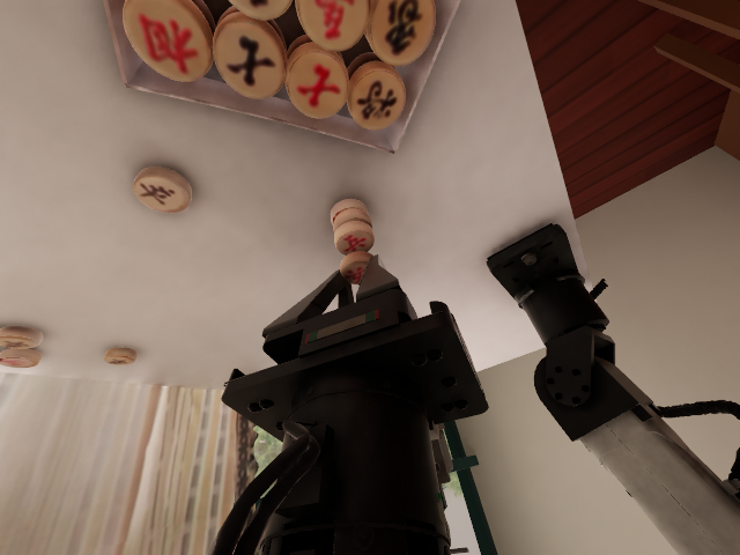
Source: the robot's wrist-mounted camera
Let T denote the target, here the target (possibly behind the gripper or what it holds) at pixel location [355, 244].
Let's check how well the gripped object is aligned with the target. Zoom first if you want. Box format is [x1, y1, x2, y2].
[280, 200, 400, 320]
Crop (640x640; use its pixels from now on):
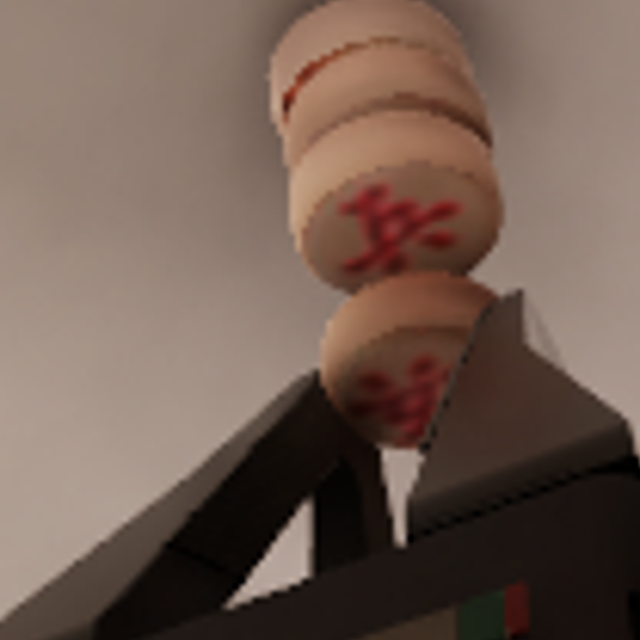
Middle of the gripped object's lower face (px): (420, 335)
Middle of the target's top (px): (403, 238)
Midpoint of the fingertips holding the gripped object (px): (432, 370)
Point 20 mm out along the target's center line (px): (429, 365)
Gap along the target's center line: 2.3 mm
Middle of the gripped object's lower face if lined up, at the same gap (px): (406, 252)
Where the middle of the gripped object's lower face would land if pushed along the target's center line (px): (417, 322)
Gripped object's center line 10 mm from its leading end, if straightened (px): (432, 396)
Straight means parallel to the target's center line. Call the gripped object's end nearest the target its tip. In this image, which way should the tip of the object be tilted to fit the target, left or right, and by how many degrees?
Left, 3 degrees
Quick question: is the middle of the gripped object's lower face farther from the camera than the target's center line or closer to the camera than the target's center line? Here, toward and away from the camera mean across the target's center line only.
Farther
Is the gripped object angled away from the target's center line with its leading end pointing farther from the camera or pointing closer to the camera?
Farther
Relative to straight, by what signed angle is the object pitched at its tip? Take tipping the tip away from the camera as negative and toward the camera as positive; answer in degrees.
-5°
